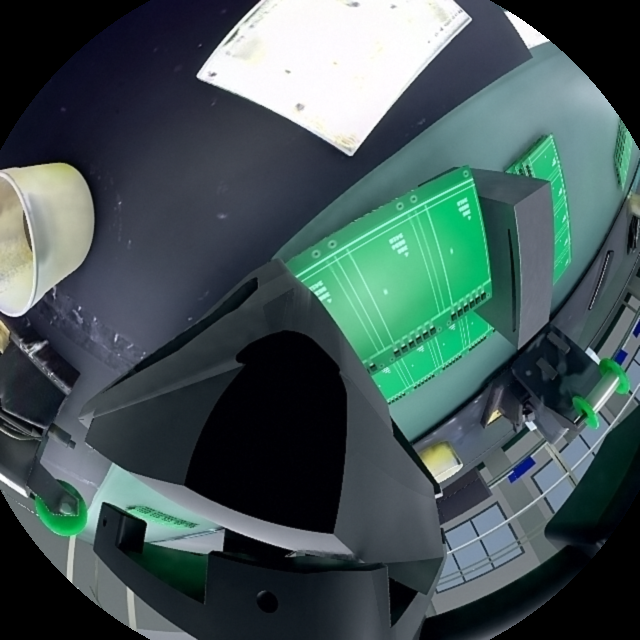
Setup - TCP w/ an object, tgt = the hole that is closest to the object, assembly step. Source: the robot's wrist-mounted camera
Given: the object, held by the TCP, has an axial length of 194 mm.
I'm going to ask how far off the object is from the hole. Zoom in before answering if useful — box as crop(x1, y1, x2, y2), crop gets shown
crop(260, 10, 610, 360)
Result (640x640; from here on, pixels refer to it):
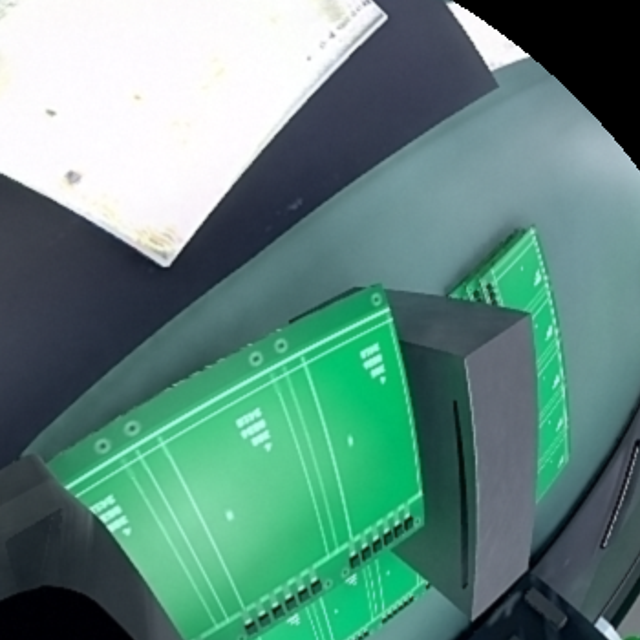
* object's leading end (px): [412, 419]
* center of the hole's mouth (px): [463, 509]
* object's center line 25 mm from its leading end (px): [350, 457]
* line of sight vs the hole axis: 56.1°
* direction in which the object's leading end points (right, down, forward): [0.85, -0.51, -0.10]
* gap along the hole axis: 11 mm
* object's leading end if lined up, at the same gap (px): [442, 526]
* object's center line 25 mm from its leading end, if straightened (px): [351, 460]
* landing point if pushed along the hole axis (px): [434, 403]
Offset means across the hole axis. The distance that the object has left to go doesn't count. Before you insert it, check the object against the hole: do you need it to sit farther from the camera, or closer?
Farther
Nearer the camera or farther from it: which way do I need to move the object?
Farther from it.
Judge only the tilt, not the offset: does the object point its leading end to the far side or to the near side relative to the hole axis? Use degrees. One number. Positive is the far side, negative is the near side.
+1.5
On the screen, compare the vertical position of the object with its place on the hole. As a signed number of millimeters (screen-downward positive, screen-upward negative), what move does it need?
+31 mm
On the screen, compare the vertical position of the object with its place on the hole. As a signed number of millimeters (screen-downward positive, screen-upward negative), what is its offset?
-31 mm
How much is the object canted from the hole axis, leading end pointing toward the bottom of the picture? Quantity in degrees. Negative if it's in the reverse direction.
+1.2
